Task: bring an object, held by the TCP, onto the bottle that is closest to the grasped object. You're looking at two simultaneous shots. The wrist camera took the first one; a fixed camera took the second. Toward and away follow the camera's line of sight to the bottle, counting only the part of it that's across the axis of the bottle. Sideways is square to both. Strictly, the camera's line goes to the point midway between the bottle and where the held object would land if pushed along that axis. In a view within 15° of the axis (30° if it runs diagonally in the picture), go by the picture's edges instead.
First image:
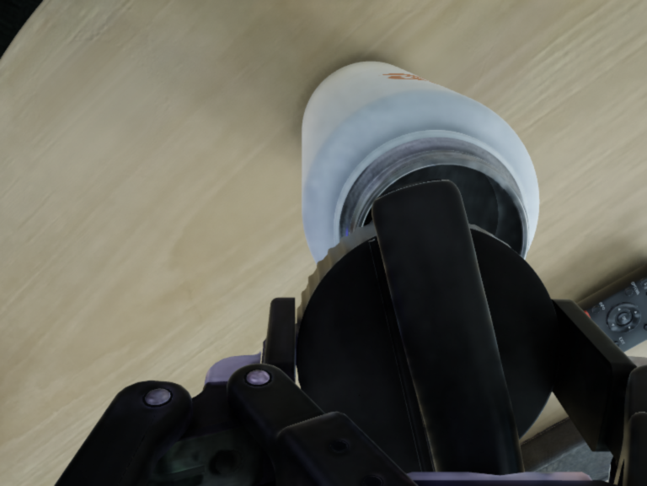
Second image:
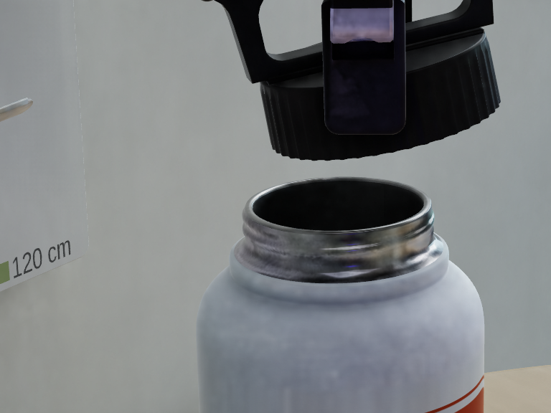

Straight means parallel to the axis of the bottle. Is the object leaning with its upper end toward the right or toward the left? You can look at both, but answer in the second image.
Its upper end is leaning toward the left.
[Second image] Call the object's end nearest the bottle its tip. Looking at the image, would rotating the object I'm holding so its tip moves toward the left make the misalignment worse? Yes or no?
No
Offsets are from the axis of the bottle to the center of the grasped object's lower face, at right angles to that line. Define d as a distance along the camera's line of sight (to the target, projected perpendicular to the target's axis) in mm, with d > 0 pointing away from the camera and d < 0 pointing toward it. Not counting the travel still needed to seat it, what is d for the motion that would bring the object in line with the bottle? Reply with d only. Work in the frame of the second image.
13.8
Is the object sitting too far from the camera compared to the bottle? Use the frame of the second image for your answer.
No
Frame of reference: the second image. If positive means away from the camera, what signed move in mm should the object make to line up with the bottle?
+13.8 mm
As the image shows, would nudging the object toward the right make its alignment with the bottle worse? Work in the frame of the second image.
Yes
